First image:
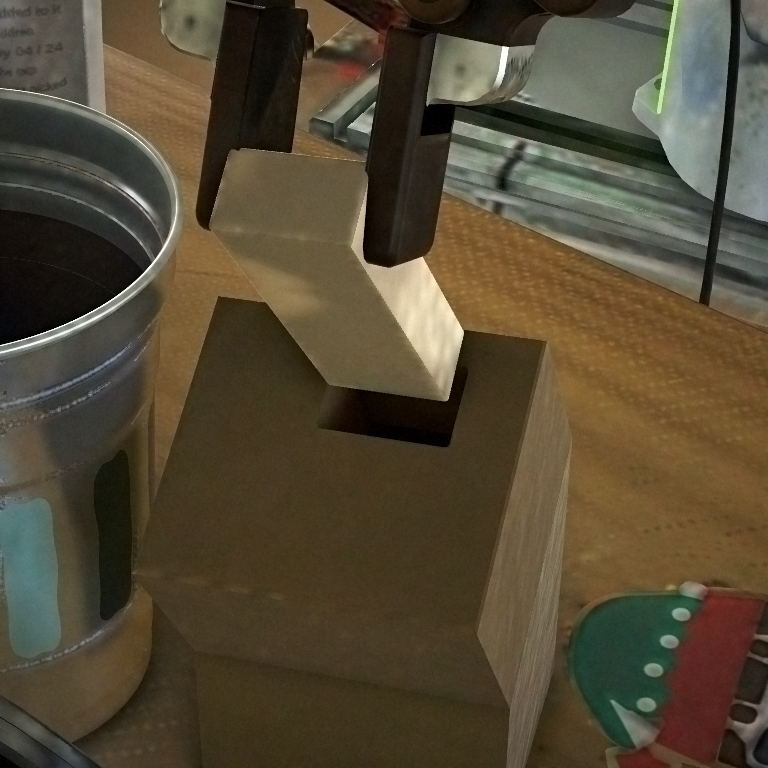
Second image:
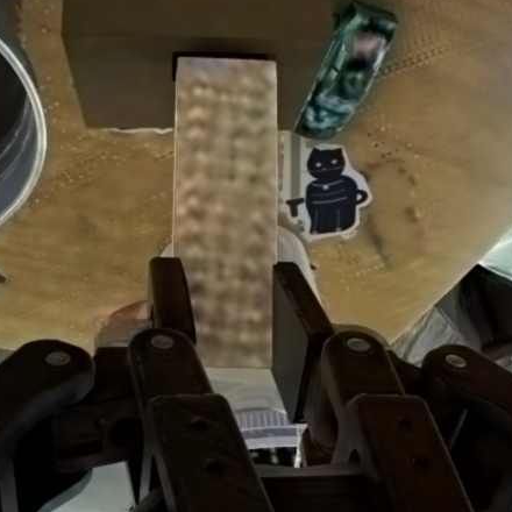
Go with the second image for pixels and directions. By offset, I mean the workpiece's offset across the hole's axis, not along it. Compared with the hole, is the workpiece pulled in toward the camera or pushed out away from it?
Pulled in

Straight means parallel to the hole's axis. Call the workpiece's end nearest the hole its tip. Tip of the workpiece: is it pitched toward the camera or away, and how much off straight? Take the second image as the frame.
Toward, 7°

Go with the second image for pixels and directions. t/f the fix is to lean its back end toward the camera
true

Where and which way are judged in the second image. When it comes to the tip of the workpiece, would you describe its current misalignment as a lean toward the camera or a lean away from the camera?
Toward

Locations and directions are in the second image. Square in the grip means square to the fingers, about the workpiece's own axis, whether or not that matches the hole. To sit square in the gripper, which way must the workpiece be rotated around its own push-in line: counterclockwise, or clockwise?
It must be rotated clockwise, by 5 degrees.

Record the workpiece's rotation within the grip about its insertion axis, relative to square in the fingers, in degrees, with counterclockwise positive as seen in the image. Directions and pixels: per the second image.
+5°

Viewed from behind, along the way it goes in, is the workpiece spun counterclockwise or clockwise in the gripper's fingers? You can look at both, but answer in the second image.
counterclockwise

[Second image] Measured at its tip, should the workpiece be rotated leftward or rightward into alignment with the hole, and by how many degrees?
Leftward, 2°
